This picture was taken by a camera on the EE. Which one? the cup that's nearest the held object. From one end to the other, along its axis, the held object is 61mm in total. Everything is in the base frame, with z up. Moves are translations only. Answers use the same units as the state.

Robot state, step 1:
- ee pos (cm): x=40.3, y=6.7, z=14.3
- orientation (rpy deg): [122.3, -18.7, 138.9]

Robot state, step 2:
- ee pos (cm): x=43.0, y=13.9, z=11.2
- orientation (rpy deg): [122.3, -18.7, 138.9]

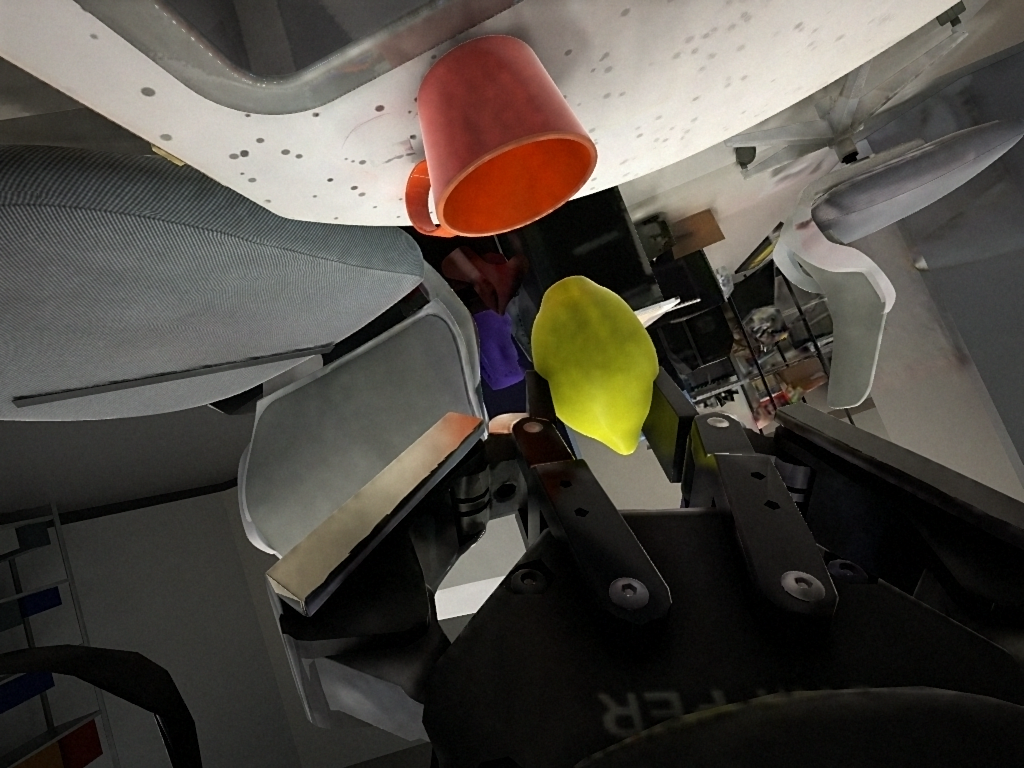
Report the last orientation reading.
[122.3, -18.7, 138.9]
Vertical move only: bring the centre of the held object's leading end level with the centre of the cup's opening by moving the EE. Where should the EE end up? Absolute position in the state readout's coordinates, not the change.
x=43.0, y=13.9, z=7.8
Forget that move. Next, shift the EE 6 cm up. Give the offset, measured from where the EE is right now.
x=0.0, y=0.0, z=6.0
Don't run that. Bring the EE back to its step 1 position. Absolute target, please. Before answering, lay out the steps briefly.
Now at x=43.0, y=13.9, z=11.2
Move by x=-2.7, y=-7.2, z=3.1
x: 43.0 - 2.7 = 40.3
y: 13.9 - 7.2 = 6.7
z: 11.2 + 3.1 = 14.3
=> x=40.3, y=6.7, z=14.3
